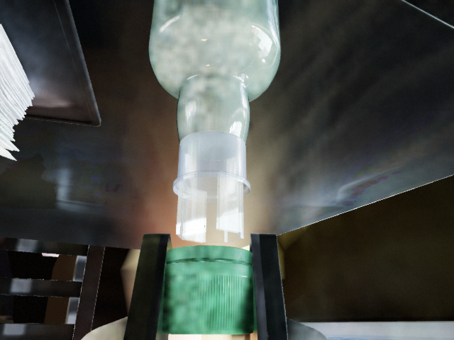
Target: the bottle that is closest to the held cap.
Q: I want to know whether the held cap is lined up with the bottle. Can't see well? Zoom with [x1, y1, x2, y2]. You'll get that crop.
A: [150, 180, 310, 340]
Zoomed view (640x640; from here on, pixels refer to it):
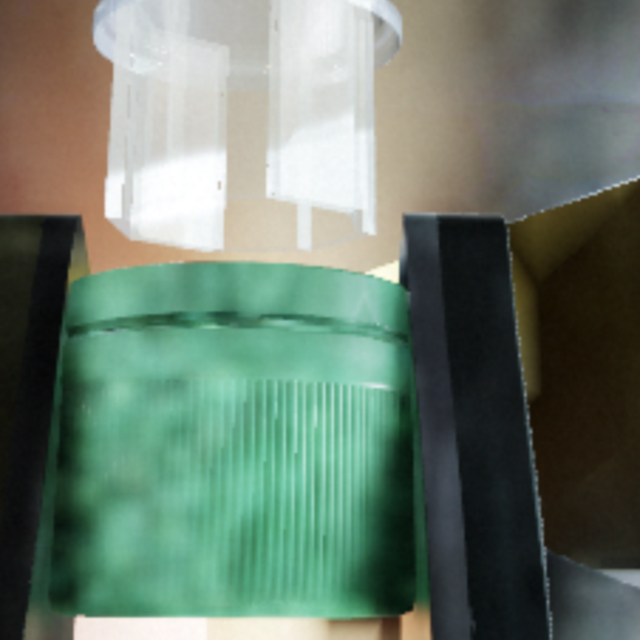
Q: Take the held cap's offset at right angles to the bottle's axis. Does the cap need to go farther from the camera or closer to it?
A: Farther from the camera, by 2.7 mm.
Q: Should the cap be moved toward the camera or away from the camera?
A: away from the camera
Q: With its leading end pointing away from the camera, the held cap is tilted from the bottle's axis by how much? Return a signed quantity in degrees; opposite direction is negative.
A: 0
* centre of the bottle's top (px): [243, 225]
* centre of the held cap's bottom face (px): [238, 295]
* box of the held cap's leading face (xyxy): [64, 259, 411, 324]
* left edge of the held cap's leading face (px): [63, 293]
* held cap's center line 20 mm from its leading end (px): [231, 598]
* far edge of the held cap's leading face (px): [237, 324]
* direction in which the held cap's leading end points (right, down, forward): [0.00, -0.92, 0.39]
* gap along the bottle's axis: 5.7 mm
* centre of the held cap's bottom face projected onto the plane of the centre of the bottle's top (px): [240, 217]
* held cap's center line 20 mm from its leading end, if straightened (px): [230, 598]
